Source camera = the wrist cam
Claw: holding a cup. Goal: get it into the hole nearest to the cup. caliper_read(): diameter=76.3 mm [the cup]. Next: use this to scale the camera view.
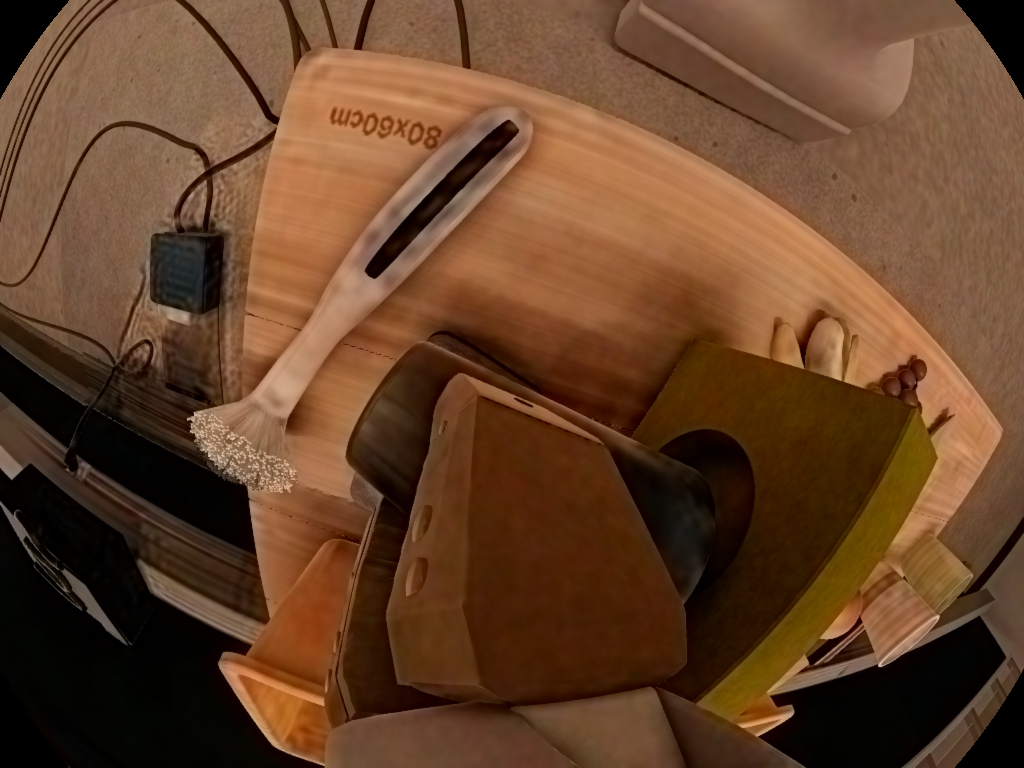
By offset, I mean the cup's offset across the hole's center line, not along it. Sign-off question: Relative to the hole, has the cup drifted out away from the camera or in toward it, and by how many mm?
In toward the camera, 4.9 mm

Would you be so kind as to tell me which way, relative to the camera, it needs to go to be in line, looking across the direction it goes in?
Away from the camera

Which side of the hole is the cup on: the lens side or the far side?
the lens side

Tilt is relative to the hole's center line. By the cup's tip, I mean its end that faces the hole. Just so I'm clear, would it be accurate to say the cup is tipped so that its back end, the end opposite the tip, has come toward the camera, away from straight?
No

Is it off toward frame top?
No

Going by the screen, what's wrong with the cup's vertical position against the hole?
It's low

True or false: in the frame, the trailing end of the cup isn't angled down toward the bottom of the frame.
True

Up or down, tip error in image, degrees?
Down 3°
